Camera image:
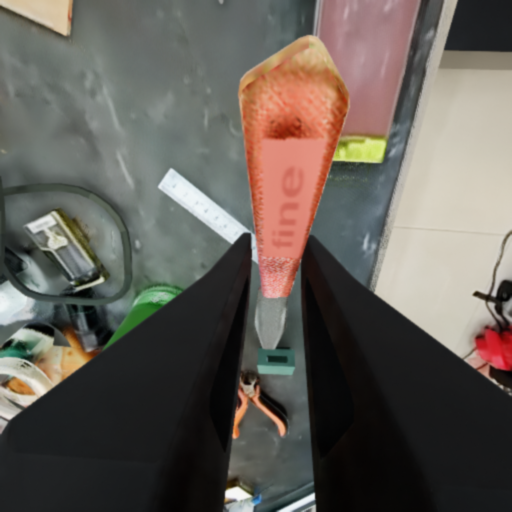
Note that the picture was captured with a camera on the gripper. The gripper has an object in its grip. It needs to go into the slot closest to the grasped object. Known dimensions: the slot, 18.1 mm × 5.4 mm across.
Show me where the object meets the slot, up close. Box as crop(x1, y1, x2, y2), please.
crop(210, 290, 310, 390)
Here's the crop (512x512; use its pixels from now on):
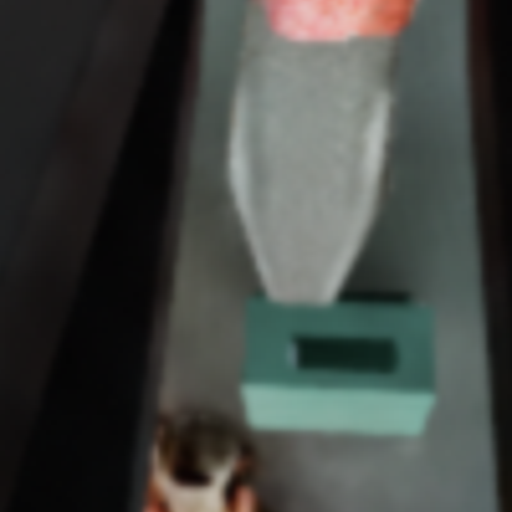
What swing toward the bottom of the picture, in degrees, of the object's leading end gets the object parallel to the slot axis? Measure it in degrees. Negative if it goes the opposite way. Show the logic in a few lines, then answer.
Leading end at (300, 298)
50 mm back along its center line: (312, 178)
If it were straight, that would be at (299, 185)
The difference has a component of 7.8 px toward the top of the picture
At about 8.67 px/mm, that's 7.8 / 8.67 = 0.9 mm
Its rear end leans asin(0.9 / 50) = 1° that way, so its leading end points toward the bottom of the picture
Final answer: -1
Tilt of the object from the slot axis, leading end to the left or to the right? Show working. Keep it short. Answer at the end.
Leading end at (300, 298)
50 mm back along its center line: (312, 178)
If it were straight, that would be at (299, 185)
The difference has a component of 12.9 px to the right
At about 8.86 px/mm, that's 12.9 / 8.86 = 1.5 mm
Its rear end leans asin(1.5 / 50) = 2° that way, so its leading end points to the left
Final answer: left
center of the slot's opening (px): (343, 354)
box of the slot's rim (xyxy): [289, 335, 398, 373]
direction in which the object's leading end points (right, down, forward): [0.01, 0.55, 0.83]
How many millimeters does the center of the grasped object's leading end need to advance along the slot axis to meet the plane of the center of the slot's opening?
Hard to tell when looking along the axis: about 33 to 59 mm. A side view would settle it.
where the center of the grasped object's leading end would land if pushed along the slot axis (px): (301, 359)
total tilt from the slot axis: 2°
